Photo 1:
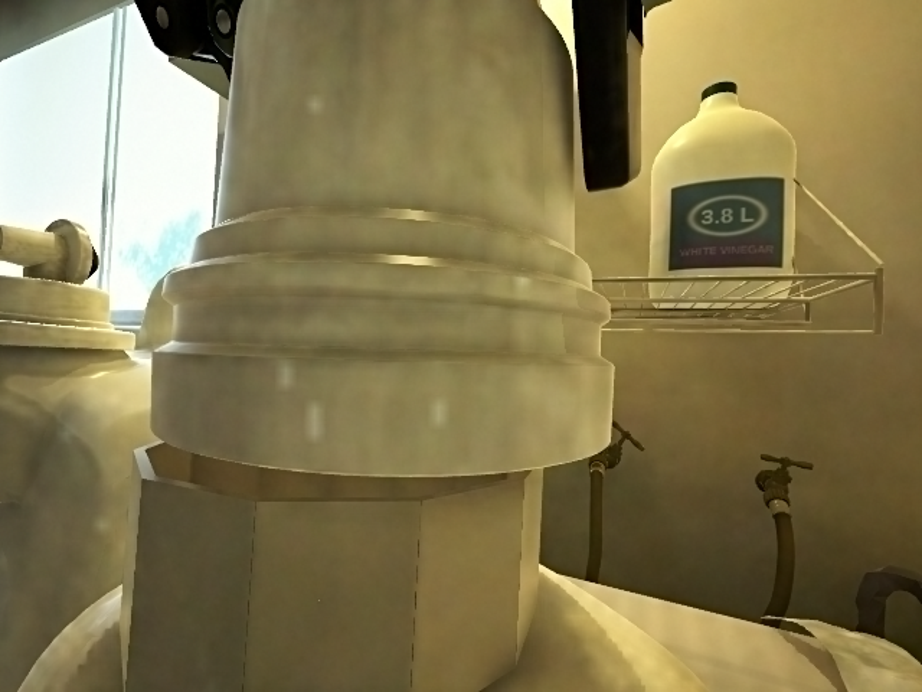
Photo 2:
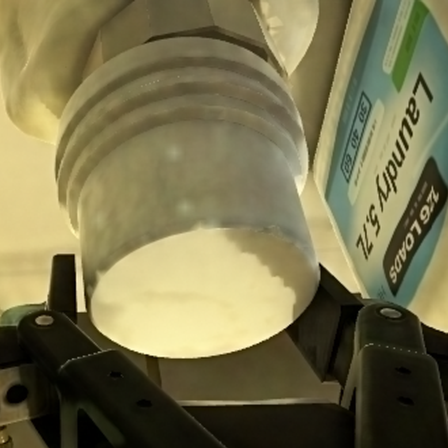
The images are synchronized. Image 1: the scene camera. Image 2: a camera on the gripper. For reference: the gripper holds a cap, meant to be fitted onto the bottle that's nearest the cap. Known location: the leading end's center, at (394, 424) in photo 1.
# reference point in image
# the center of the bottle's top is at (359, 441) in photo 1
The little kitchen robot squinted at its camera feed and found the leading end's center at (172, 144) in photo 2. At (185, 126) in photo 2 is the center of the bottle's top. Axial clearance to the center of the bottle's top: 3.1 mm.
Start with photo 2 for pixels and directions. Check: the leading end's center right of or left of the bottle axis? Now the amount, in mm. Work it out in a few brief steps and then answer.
Leading end at (172, 144), bottle at (185, 126)
Gap along the axis ≈ 3.1 mm
Pushed straight on, it lands at (171, 138)
Its miss has a component of 16.9 px left
Scale that way ≈ 3.21 px/mm
Offset = 16.9 / 3.21 = 5.3 mm
So: left, 5.3 mm

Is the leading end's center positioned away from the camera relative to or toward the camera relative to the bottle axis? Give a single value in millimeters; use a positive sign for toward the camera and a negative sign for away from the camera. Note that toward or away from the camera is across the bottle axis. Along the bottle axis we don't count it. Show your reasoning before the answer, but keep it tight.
Photo 2: leading end at (172, 144), bottle at (185, 126)
Photo 1: leading end at (394, 424), bottle at (359, 441)
Let g be the gap along the axis, d the offset away from photo 2's camera, and s the offset to the right in photo 2
s ≈ -5.3 mm
In photo 2 it looks 4.2 mm out along the axis: 0.62 g + 0.78 d + 0.02 s = 4.2
In photo 1 it looks 3.1 mm out along the axis: 0.98 g + 0.17 d + 0.08 s = 3.1
Solving: g = 3.1 mm, d = 3.1 mm
So: -3.1

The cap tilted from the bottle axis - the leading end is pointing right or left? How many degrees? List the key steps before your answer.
Leading end at (172, 144)
50 mm back along its center line: (193, 264)
If it were straight, that would be at (195, 264)
The difference has a component of 1.9 px left
At about 3.83 px/mm, that's 1.9 / 3.83 = 0.5 mm
Its rear end leans asin(0.5 / 50) = 1° that way, so its leading end points right
So: right, 1°

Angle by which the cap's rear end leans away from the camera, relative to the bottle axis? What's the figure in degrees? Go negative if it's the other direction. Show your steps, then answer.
If it were straight, the cap would be seen about 40° from end-on
It's seen about 39° from end-on
Its rear end leans 40 - 39 = 1° toward the camera, so its leading end points away from the camera
So: -1
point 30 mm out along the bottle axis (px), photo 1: (368, 274)
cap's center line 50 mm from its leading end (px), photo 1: (409, 155)
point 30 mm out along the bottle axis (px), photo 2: (200, 192)
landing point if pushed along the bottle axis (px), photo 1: (393, 440)

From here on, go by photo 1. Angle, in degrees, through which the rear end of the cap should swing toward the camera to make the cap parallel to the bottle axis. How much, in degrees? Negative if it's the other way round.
-1
